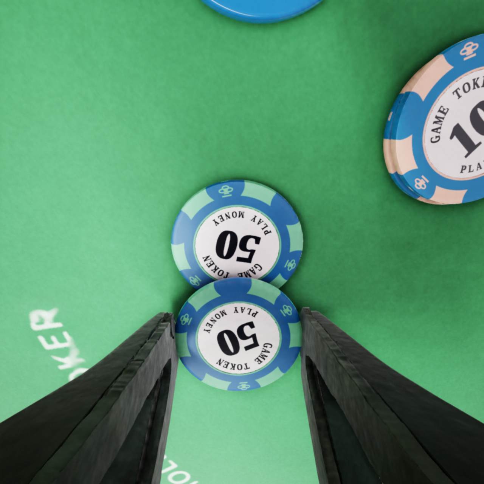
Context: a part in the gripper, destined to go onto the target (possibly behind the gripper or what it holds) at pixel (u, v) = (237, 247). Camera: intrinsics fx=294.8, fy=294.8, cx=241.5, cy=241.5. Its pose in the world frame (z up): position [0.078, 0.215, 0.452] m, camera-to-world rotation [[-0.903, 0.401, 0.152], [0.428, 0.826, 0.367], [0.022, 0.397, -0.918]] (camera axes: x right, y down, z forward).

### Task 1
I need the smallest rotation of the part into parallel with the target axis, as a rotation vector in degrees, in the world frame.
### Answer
[-6, 3, 0]

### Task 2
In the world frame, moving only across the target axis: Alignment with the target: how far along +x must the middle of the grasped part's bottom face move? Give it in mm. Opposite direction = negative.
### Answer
-11.5

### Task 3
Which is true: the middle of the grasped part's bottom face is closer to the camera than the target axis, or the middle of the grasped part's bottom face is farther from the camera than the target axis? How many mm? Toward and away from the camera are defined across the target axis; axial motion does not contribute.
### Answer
Farther, 27.2 mm

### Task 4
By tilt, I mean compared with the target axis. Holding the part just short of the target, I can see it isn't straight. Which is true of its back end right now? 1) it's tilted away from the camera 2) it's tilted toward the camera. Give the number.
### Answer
2

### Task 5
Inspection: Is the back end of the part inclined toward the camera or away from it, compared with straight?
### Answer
The back end is inclined 6° toward the camera.

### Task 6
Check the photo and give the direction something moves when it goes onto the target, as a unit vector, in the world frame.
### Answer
[0.00, 0.00, -1.00]

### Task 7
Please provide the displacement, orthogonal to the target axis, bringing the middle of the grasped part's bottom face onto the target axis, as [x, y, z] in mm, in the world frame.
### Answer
[-11.5, -24.7, 0.0]

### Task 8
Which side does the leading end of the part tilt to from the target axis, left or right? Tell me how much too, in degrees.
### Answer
0 degrees
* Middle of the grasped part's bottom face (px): x=238, y=333
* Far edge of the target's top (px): x=238, y=303
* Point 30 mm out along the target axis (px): x=238, y=308
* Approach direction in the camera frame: [-0.02, -0.40, 0.92]
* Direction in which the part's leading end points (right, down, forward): [-0.02, -0.29, 0.96]
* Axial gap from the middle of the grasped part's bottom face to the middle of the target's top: 6.0 mm
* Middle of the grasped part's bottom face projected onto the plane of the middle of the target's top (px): x=238, y=321
